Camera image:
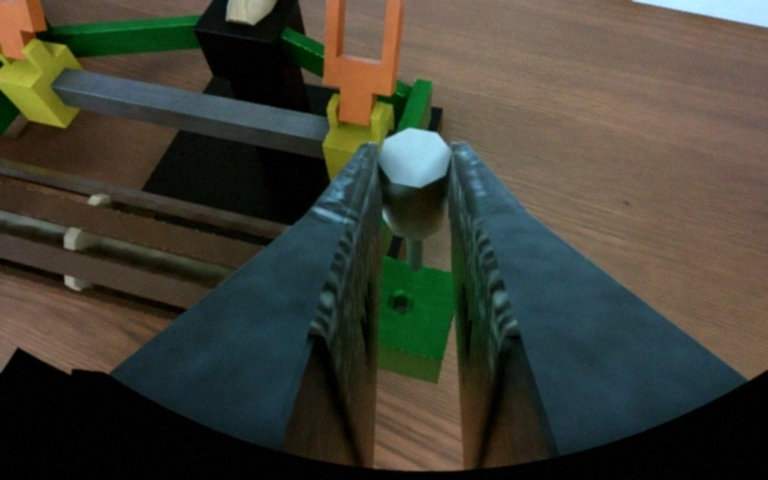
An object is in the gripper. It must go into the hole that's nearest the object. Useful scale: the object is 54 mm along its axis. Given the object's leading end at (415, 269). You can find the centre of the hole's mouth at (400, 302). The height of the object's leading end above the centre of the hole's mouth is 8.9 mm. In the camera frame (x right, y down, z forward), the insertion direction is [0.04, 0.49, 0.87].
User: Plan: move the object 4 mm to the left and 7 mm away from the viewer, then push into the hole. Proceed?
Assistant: No. That move goes the wrong way. Move the object 4 mm to the left and 7 mm toward the viewer. Then push it straight in.
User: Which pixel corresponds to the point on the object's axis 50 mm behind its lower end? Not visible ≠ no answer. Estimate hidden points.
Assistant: (414, 168)
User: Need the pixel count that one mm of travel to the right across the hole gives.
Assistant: 3.3
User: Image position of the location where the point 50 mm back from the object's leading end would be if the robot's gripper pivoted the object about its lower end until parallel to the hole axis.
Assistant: (417, 162)
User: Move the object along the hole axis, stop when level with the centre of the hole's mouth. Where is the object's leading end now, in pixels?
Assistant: (415, 282)
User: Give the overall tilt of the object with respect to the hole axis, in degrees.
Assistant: 1.8 deg
